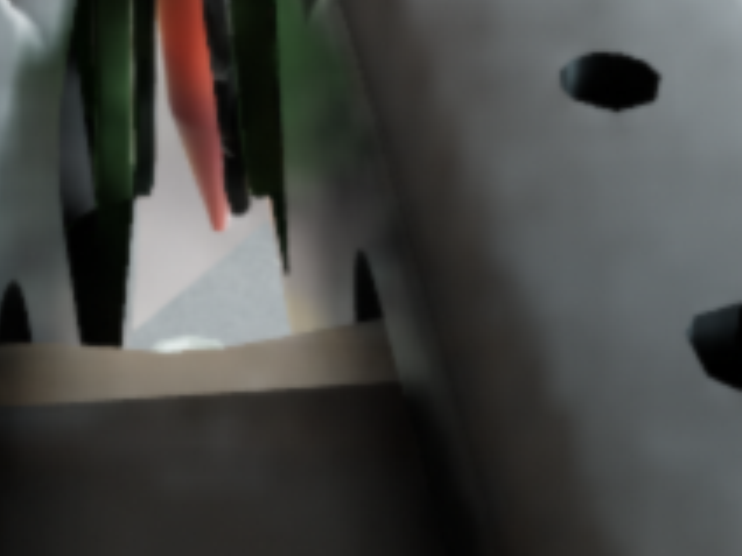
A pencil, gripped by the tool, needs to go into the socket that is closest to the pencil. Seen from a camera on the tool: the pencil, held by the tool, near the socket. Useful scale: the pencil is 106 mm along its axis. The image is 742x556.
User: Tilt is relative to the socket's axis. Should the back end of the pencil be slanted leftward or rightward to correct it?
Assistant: It should be slanted rightward.

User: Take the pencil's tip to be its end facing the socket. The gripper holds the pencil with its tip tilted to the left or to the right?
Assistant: The tip is tilted to the right.

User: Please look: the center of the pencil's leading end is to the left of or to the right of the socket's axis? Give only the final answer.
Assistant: right

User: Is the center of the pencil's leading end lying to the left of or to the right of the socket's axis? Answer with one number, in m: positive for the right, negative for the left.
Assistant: 0.0007

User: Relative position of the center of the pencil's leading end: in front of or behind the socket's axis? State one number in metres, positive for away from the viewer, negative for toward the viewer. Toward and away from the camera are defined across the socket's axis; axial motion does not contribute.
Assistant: -0.0043

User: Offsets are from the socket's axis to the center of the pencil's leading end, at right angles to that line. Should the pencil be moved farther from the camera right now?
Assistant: Yes

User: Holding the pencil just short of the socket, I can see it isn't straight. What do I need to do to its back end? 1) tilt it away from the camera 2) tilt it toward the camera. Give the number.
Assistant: 1

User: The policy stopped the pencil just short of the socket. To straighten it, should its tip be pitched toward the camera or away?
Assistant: Its tip should be pitched toward the camera.
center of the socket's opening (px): (192, 383)
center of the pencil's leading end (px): (220, 228)
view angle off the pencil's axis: 38.9°
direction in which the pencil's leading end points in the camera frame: [0.08, 0.75, 0.66]
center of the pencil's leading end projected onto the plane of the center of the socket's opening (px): (194, 418)
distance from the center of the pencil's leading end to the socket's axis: 0.0044 m
